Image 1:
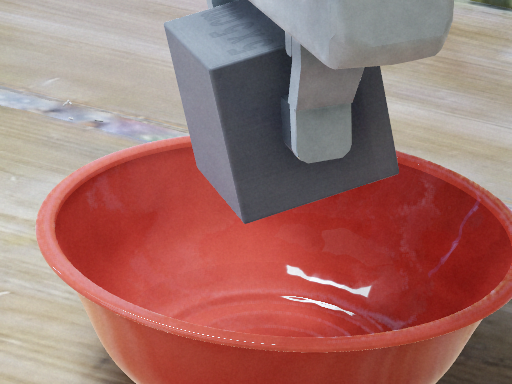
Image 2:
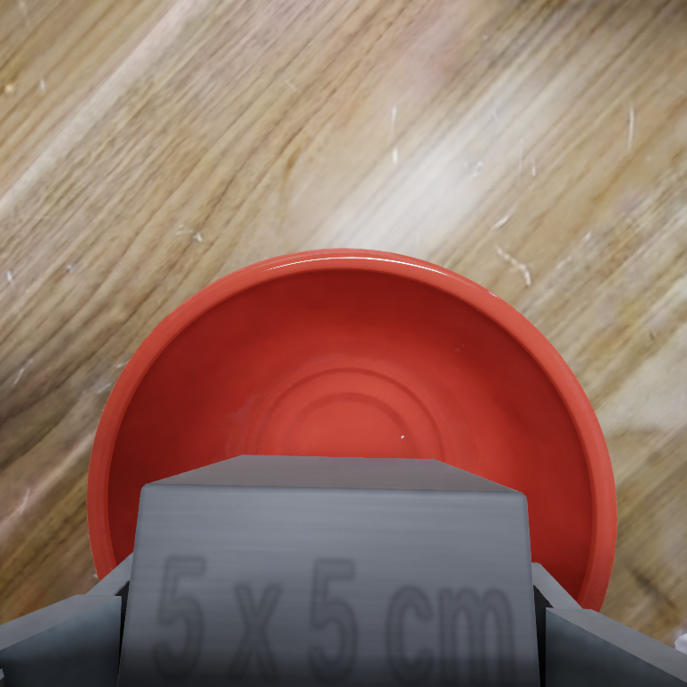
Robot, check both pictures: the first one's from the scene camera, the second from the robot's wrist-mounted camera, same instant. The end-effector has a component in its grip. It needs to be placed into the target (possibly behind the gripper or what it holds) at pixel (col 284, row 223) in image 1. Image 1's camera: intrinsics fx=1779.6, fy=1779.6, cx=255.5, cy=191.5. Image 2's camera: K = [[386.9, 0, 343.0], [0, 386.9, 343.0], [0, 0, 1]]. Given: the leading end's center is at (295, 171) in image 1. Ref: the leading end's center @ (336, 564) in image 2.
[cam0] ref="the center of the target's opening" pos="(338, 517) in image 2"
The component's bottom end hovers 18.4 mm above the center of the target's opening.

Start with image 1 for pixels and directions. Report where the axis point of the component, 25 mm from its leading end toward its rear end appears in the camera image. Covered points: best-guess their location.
(281, 102)
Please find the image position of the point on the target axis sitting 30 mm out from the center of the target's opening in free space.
(290, 140)
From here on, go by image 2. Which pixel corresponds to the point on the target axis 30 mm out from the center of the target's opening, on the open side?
(328, 581)
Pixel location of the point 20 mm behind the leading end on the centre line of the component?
(334, 598)
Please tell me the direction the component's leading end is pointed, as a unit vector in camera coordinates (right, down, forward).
[0.00, 0.20, 0.98]
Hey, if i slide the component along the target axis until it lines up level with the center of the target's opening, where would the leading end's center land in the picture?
(341, 527)
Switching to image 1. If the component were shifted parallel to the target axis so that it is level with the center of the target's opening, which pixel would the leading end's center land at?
(292, 221)
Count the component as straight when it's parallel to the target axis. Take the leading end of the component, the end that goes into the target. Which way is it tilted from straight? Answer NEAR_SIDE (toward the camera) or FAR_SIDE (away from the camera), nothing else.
FAR_SIDE
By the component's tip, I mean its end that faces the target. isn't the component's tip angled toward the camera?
no
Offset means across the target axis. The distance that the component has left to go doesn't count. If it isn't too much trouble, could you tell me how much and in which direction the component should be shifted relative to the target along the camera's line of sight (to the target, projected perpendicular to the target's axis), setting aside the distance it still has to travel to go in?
2 mm toward the camera
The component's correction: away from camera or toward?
Toward the camera.
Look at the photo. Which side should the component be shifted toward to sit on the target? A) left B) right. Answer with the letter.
A
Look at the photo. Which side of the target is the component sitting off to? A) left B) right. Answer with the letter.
B
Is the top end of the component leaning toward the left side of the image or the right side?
Left side
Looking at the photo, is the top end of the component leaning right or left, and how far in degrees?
Left, 14°
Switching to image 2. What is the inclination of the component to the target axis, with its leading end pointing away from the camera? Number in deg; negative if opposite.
14
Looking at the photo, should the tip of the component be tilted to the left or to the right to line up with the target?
To the right.
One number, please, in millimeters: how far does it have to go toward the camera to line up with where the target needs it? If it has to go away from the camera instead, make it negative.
+3 mm
